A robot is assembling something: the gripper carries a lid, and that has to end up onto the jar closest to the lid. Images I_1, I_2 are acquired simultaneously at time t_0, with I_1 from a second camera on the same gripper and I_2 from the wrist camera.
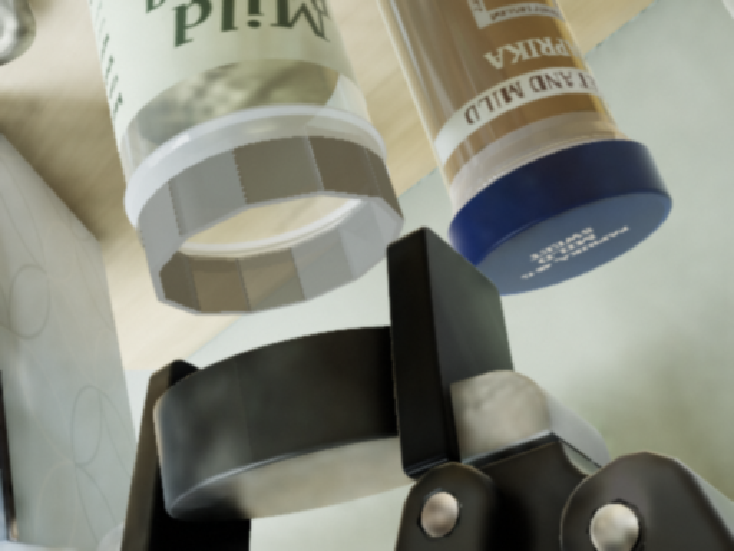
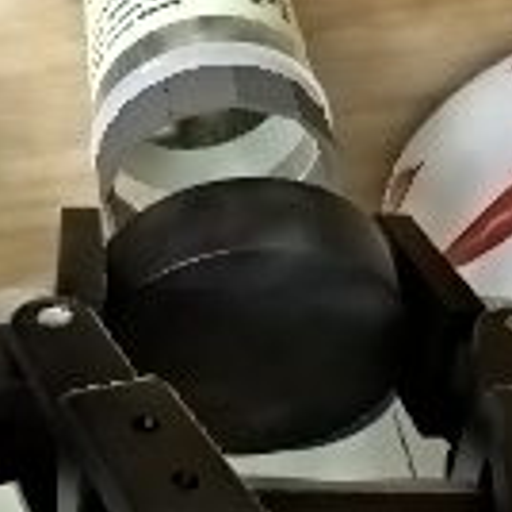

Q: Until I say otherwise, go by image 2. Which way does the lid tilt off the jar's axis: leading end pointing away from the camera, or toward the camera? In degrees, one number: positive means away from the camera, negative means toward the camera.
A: +4
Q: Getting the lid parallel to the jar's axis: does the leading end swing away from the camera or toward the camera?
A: toward
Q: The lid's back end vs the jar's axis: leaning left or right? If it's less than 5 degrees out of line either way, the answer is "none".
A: none
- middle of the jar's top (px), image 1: [281, 261]
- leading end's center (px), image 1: [314, 388]
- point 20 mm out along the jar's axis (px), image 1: [310, 367]
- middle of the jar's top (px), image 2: [220, 196]
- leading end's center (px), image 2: [237, 293]
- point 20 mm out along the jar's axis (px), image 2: [236, 277]
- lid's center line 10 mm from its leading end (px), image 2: [245, 338]
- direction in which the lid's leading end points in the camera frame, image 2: [0.00, -0.66, 0.75]
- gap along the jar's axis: 24 mm
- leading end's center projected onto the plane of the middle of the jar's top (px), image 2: [218, 196]
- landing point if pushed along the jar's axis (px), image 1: [279, 261]
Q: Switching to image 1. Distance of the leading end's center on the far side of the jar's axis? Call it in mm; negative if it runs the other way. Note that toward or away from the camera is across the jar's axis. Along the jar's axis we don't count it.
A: 0
